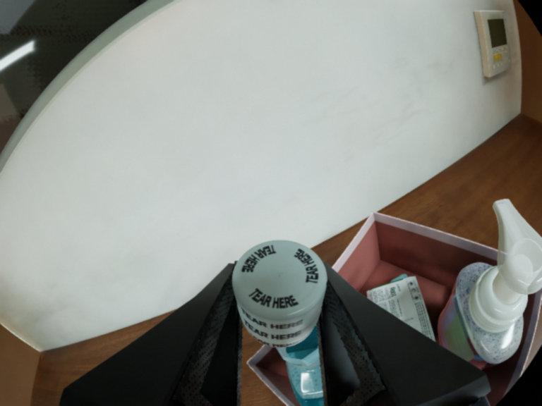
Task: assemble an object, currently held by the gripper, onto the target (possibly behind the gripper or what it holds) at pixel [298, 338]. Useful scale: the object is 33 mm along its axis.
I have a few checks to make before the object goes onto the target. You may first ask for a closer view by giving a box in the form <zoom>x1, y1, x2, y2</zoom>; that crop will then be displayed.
<zoom>160, 216, 350, 406</zoom>
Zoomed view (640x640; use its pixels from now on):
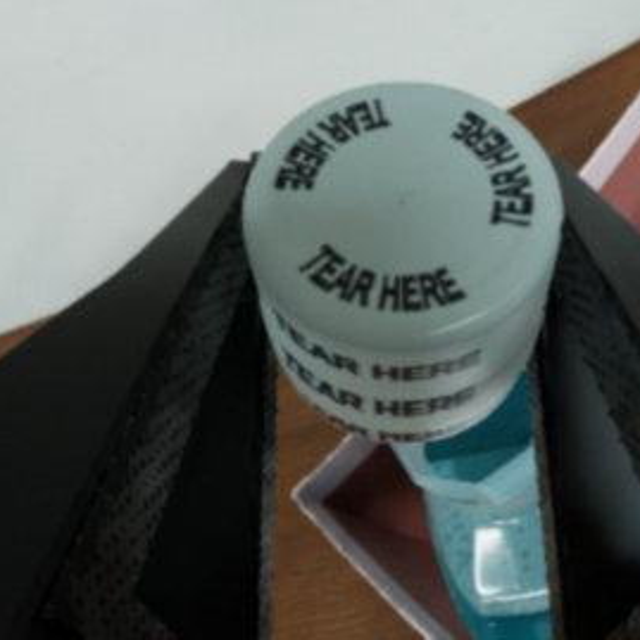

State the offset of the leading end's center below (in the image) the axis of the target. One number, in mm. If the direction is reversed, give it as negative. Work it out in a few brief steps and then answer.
Leading end at (404, 330), target at (465, 412)
Gap along the axis ≈ 24.7 mm
Pushed straight on, it lands at (465, 387)
Its miss has a component of 24.6 px toward the top of the picture
Scale that way ≈ 5.94 px/mm
Offset = 24.6 / 5.94 = 4.1 mm
Answer: -4.1

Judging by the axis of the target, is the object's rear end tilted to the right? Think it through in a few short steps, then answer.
Leading end at (404, 330)
30 mm back along its center line: (402, 209)
If it were straight, that would be at (290, 217)
The difference has a component of 105.7 px to the right
At about 9.44 px/mm, that's 105.7 / 9.44 = 11.2 mm
Its rear end leans asin(11.2 / 30) = 22° that way, so its leading end points to the left
Answer: Yes
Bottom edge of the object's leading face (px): (406, 446)
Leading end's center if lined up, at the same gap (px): (402, 359)
